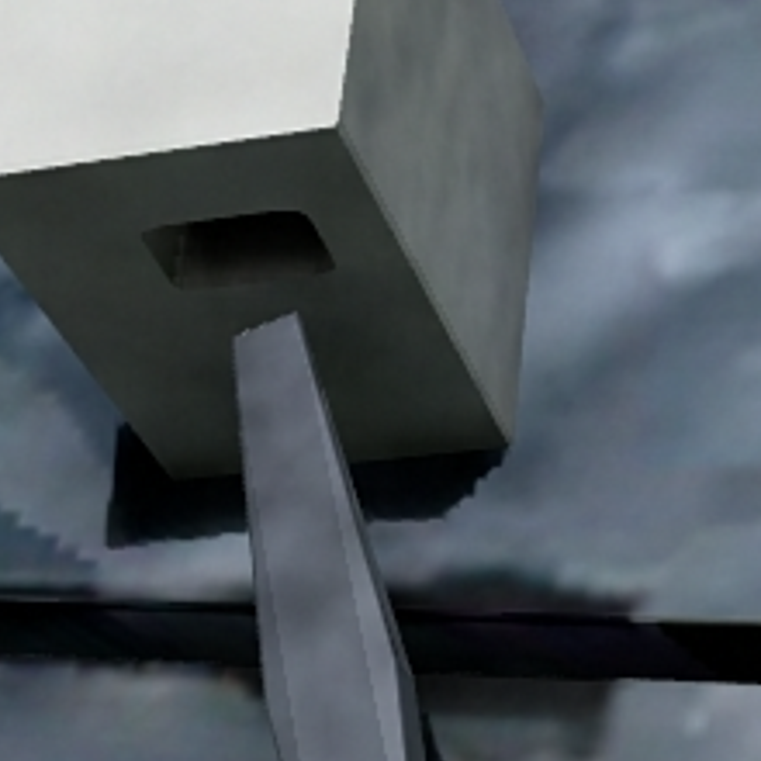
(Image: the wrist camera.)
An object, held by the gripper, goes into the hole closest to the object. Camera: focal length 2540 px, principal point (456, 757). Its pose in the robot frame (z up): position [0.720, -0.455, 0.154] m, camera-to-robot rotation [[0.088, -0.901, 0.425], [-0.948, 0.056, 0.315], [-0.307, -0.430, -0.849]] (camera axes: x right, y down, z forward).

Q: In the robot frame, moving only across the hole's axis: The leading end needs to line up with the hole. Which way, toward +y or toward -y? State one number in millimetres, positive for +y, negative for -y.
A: 1.3

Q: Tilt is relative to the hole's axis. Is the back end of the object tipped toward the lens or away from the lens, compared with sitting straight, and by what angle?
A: Toward the lens, 8.2°

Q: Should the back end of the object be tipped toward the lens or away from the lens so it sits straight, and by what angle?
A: Away from the lens, 8.2°

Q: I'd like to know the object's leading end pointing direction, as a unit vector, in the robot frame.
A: [0.96, 0.29, -0.01]

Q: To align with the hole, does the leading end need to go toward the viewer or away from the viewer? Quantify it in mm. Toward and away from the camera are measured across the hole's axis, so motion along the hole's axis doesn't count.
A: toward, 2.2 mm

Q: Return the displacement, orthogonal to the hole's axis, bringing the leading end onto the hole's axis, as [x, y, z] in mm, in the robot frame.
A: [0.0, 1.3, 3.1]

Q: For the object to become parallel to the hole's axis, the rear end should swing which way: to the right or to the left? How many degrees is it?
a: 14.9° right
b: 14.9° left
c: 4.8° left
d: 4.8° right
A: b

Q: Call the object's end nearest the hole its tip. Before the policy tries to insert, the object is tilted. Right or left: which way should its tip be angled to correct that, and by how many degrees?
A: Right, 14.9 degrees

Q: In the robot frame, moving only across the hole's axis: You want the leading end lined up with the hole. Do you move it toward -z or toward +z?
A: +z
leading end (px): (265, 326)
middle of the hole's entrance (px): (238, 251)
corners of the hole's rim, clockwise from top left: (134, 229), (303, 207), (341, 272), (177, 292)
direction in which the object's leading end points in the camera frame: [-0.19, -0.84, 0.50]
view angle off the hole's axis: 54.3°
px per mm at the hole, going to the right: 14.9
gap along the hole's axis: 4.2 mm
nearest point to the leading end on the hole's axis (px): (230, 302)
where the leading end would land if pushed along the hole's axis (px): (272, 276)
